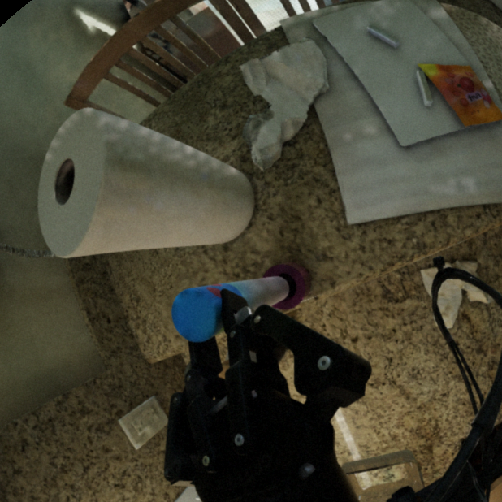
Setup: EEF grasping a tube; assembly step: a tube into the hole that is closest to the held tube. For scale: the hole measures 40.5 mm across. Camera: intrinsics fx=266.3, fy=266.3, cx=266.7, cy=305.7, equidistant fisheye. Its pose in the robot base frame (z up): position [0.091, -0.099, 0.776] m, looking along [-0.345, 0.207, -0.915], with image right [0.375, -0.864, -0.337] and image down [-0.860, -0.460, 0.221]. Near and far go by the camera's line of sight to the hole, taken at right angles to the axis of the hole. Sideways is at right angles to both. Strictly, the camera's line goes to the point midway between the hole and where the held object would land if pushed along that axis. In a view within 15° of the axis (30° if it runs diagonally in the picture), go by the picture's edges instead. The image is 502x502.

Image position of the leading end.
[277, 288]
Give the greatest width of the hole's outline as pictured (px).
29 px
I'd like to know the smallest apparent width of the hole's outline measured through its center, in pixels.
27 px
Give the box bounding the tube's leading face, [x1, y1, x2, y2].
[265, 276, 289, 300]
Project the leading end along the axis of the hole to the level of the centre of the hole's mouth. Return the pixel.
[278, 288]
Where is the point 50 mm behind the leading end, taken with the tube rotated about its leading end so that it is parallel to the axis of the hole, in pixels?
[264, 295]
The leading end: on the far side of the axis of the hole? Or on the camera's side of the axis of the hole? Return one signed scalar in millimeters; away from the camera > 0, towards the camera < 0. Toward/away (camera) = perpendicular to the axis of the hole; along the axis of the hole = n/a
5.8
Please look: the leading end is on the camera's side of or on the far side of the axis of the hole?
Far side
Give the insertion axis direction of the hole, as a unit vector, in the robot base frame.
[0.00, 0.00, -1.00]
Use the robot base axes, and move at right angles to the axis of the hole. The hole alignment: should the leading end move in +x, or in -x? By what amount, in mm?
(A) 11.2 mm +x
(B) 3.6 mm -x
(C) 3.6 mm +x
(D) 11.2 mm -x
C
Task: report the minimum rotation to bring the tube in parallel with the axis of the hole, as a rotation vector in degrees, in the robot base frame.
[-1, -5, 0]
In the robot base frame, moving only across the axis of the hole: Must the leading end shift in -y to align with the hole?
Yes
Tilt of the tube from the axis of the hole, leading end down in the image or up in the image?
Down
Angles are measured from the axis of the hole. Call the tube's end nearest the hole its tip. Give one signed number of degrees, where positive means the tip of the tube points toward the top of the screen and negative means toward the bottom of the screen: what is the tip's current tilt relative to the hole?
-2
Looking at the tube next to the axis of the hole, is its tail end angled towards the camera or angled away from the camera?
Towards
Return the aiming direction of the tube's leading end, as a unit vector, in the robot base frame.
[-0.09, 0.02, -1.00]
